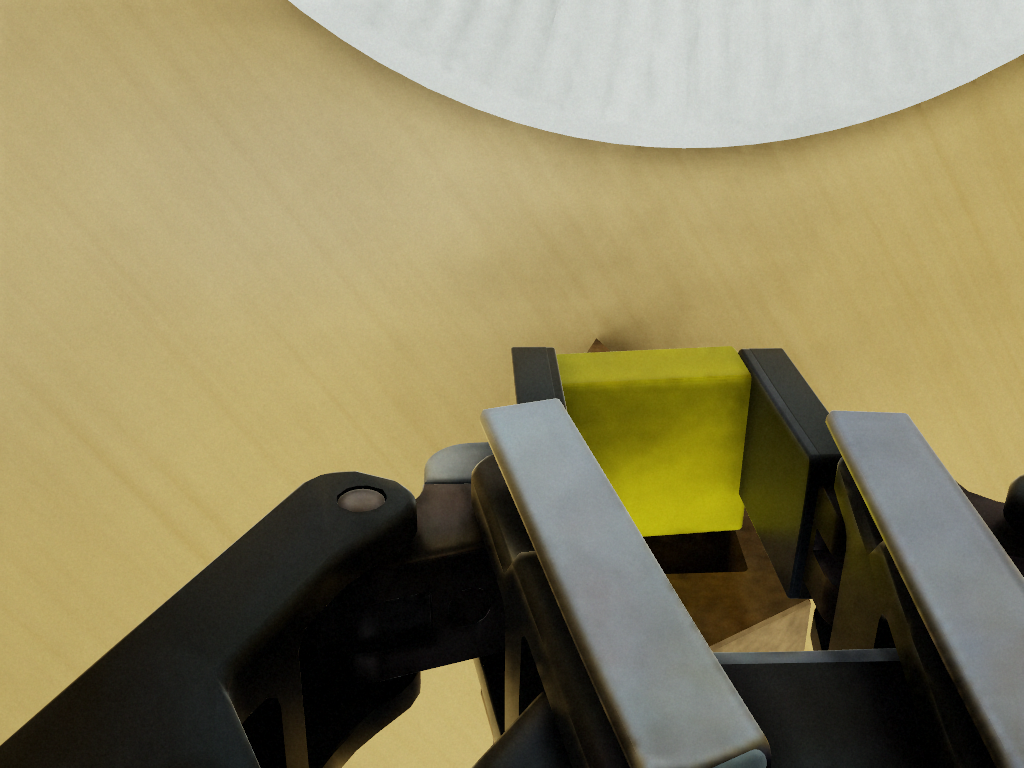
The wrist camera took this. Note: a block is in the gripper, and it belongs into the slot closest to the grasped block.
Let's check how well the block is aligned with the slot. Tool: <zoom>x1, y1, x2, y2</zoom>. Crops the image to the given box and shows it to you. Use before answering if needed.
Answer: <zoom>430, 240, 870, 680</zoom>
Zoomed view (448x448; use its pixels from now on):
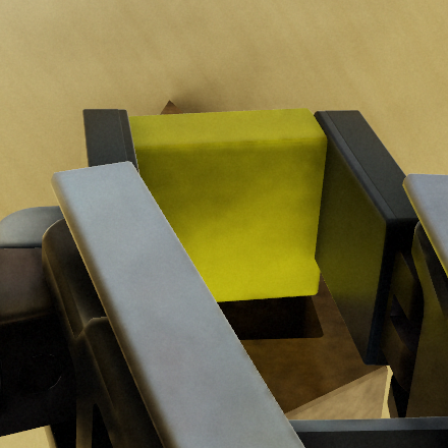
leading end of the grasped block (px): (209, 283)
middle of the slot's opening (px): (212, 313)
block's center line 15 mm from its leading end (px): (215, 198)
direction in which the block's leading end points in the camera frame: [-0.01, 0.91, 0.41]
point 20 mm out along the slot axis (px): (217, 207)
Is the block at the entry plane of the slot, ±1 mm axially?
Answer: no
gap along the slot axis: 5.4 mm
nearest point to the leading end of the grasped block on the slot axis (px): (213, 286)
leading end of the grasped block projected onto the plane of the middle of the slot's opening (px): (208, 310)
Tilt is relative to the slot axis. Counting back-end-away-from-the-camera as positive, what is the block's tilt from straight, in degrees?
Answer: 4.6 degrees
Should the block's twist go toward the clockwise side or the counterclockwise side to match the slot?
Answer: clockwise
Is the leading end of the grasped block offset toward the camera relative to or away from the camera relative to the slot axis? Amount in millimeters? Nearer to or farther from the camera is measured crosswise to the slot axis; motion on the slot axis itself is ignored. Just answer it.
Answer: away, 0.8 mm
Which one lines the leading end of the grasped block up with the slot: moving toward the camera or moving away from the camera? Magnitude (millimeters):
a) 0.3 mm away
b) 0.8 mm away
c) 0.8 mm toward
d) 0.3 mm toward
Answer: c
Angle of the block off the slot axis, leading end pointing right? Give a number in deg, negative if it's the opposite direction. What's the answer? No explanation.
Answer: -1.3
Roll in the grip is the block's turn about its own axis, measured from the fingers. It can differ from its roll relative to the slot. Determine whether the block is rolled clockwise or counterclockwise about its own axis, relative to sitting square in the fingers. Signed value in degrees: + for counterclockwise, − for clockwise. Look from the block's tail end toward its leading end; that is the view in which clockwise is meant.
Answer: 5.8
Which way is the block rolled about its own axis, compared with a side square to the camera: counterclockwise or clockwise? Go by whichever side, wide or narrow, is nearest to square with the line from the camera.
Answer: counterclockwise
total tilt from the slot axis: 4.8 deg
